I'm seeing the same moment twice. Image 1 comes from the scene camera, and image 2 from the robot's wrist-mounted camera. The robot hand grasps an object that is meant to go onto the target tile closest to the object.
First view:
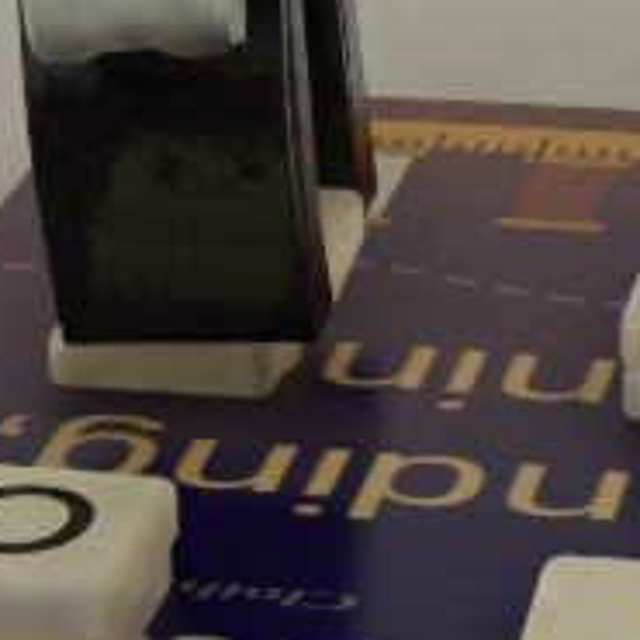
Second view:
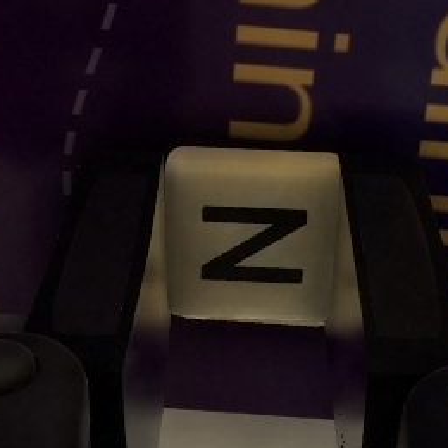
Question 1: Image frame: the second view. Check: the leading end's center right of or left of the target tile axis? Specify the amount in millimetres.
0.6 mm left
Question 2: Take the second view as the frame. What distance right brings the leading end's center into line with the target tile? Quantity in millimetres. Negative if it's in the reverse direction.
0.6
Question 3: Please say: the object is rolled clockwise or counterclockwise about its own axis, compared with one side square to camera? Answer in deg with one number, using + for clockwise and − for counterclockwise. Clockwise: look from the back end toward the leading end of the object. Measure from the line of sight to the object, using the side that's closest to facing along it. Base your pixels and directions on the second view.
1.9
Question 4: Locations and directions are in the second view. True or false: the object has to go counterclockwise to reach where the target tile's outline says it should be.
False.
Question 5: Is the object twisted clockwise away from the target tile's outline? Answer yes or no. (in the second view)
No
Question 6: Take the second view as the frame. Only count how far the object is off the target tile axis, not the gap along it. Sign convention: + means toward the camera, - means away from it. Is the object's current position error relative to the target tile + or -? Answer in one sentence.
The error is +.
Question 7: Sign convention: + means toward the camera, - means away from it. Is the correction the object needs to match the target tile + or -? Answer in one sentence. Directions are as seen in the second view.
The correction is -.
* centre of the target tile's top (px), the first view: x=182, y=301
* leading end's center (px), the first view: x=237, y=270
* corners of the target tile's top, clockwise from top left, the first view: x=101, y=253, x=316, y=266, x=268, y=352, x=41, y=337
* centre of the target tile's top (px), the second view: x=257, y=255
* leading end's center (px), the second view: x=252, y=228
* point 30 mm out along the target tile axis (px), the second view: x=258, y=406
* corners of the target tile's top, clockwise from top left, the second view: x=178, y=172, x=350, y=184, x=331, y=331, x=171, y=321
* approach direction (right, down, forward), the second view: [0.00, -0.46, 0.89]
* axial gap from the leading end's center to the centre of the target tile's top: 2.7 mm
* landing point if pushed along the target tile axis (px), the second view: x=253, y=218
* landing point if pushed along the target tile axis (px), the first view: x=238, y=300
